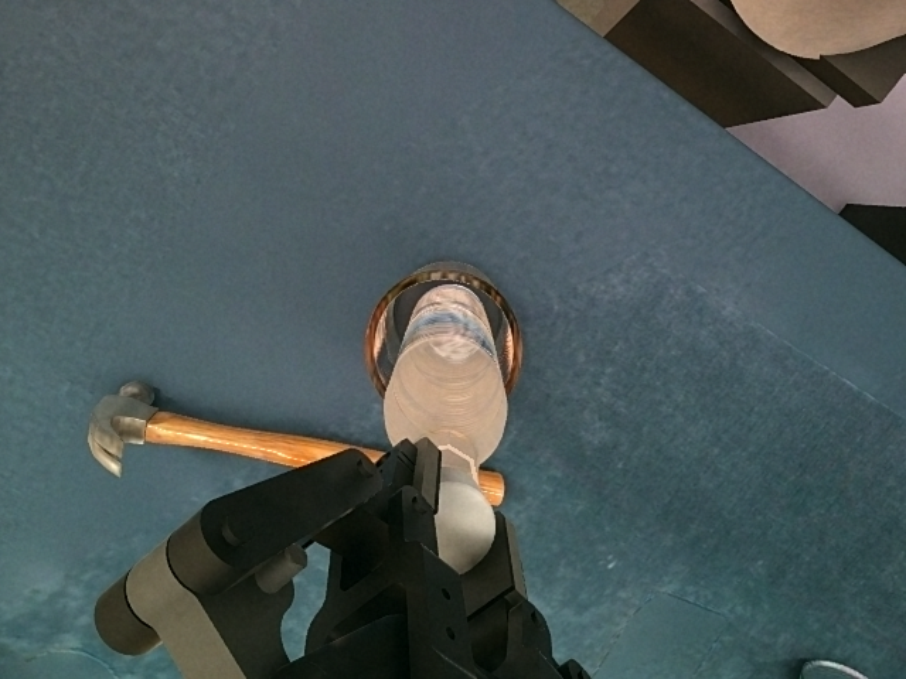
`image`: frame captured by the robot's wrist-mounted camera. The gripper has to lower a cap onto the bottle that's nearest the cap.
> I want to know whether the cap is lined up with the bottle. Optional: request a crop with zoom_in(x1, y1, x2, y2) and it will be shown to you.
zoom_in(340, 410, 510, 580)
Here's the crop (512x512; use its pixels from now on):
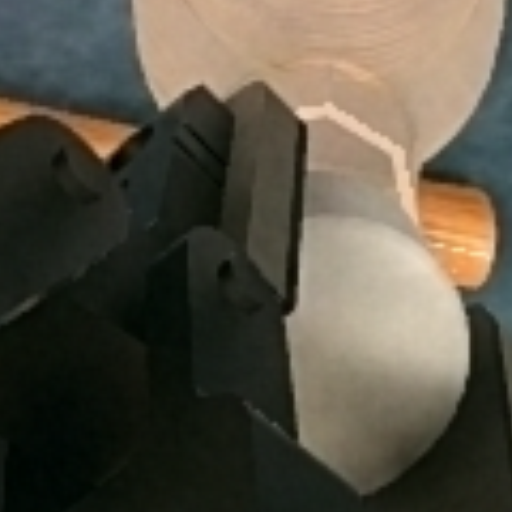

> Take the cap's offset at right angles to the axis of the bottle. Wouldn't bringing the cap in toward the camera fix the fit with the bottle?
Yes

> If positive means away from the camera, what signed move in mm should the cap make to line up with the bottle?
-6.6 mm

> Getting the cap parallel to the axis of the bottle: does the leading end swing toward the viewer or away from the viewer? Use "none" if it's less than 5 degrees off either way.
toward

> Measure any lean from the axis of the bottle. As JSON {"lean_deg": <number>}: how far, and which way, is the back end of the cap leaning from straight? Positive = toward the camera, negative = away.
{"lean_deg": 8}

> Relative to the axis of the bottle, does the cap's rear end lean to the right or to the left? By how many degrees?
right, 11 degrees

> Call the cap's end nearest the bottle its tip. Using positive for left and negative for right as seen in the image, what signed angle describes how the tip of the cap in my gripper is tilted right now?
11°

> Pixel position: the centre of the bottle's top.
(308, 205)

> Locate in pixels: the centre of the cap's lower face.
(299, 307)

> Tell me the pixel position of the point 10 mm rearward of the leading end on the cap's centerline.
(316, 348)

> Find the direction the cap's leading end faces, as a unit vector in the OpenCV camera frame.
[-0.19, -0.13, 0.97]

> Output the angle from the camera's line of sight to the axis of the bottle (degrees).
28 degrees

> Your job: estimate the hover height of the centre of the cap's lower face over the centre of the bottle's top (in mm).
10.1 mm

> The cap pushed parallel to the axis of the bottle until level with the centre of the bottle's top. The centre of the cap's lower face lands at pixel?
(302, 258)

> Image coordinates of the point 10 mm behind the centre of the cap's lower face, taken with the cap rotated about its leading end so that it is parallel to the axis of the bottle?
(296, 361)
